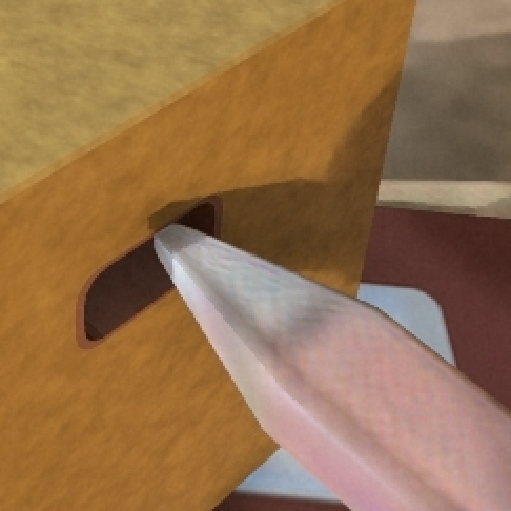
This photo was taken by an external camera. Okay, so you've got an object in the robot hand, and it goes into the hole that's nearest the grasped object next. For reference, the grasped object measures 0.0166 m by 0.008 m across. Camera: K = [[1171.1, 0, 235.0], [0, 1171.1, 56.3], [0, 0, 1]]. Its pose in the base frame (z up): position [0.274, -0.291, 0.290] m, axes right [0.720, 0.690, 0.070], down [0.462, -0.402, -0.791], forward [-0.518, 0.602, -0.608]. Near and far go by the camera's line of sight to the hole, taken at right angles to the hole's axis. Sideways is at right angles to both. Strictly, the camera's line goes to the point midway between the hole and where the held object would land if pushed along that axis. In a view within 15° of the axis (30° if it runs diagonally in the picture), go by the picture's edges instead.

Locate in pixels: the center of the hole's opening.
(152, 270)
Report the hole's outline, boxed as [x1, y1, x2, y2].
[84, 204, 215, 340]
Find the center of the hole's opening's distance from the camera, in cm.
13.3 cm
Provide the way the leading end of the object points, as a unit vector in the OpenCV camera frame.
[-0.73, -0.53, 0.43]
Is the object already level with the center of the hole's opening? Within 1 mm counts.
no
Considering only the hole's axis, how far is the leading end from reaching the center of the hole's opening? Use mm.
3.5 mm
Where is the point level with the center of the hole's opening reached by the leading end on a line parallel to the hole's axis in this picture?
(138, 214)
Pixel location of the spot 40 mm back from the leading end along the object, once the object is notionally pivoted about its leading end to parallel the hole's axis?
(484, 484)
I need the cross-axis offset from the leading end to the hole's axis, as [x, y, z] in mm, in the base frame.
[0.0, 2.3, -10.5]
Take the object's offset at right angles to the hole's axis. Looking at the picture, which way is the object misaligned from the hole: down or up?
Up
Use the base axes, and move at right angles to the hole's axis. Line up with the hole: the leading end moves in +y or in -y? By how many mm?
+y, 2.3 mm
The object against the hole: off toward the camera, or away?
toward the camera
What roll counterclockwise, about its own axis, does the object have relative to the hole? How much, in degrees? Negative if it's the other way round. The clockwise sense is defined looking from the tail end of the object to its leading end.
-6
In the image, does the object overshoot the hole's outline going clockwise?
Yes.
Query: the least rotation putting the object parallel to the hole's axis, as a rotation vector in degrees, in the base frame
[0, -6, -2]
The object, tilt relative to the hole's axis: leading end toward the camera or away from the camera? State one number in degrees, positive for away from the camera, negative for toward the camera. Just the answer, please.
-6
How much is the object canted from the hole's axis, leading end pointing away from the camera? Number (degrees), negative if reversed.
-6
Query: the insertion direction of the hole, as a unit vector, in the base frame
[-1.00, 0.00, 0.00]
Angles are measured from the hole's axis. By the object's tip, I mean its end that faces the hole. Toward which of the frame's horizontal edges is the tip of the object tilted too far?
Toward the top edge
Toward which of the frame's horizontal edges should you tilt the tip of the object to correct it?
Toward the bottom edge
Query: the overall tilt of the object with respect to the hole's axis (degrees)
6°
